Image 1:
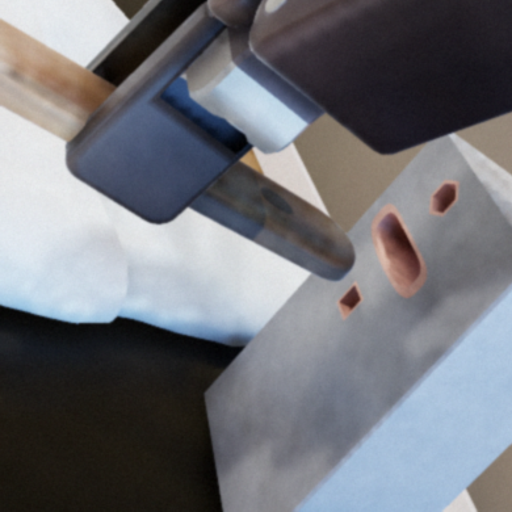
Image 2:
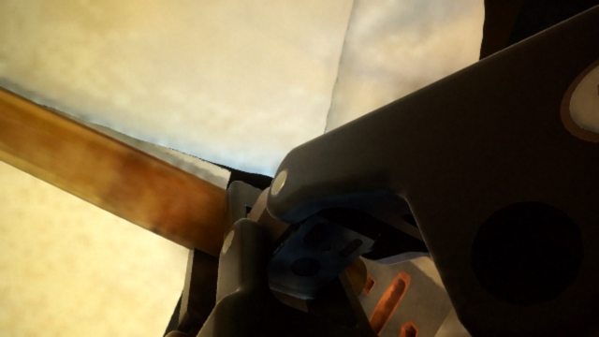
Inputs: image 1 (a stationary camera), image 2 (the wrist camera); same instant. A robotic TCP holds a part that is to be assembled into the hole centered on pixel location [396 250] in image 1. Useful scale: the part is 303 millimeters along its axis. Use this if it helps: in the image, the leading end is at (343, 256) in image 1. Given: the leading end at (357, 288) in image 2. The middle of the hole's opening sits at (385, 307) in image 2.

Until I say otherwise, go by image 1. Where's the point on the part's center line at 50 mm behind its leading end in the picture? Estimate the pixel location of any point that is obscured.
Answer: (137, 141)

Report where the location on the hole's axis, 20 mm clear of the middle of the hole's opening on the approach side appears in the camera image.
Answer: (326, 208)

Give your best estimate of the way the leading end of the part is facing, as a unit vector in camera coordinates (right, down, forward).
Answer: [0.70, 0.45, 0.55]

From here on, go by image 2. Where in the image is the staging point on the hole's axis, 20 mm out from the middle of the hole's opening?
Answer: (341, 287)

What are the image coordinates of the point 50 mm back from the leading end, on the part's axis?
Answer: (241, 234)

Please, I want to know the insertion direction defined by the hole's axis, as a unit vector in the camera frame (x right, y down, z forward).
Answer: [0.85, 0.45, 0.28]

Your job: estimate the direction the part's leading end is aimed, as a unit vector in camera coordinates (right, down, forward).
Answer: [0.84, 0.46, 0.27]

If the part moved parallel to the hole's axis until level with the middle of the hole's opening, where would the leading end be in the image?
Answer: (376, 296)

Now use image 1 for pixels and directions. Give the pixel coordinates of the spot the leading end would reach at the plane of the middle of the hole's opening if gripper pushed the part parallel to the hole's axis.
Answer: (374, 274)

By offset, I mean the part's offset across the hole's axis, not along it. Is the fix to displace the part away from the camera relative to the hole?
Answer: No

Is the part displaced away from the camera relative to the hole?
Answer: Yes

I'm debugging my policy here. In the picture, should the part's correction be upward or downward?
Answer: Upward

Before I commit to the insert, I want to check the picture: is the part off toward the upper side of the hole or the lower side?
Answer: It's off toward the lower side in the picture.

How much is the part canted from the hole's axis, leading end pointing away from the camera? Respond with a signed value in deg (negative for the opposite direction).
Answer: -1

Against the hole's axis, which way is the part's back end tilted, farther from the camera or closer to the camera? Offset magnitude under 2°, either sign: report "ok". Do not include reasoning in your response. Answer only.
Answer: ok

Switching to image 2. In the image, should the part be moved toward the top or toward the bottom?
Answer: Bottom

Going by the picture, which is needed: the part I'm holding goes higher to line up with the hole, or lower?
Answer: lower
